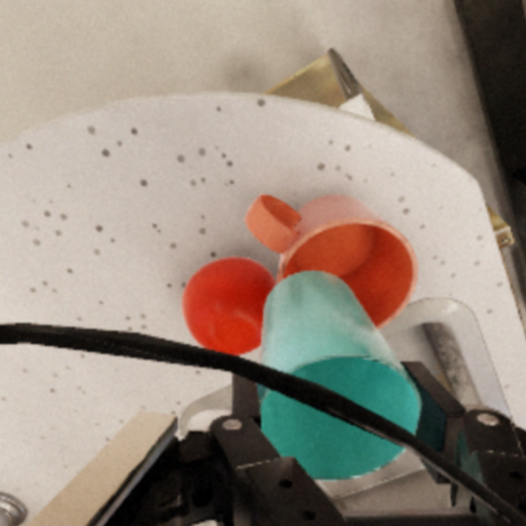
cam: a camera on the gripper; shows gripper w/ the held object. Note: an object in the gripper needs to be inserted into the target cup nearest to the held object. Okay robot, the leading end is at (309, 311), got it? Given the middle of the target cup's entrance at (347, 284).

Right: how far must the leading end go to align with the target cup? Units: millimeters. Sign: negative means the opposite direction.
17.3

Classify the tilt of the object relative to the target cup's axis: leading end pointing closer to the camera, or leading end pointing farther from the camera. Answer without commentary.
Farther
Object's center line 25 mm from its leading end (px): (318, 346)
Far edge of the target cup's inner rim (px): (359, 333)
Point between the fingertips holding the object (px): (324, 382)
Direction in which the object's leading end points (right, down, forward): [-0.02, -0.53, 0.85]
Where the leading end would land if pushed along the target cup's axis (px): (306, 296)
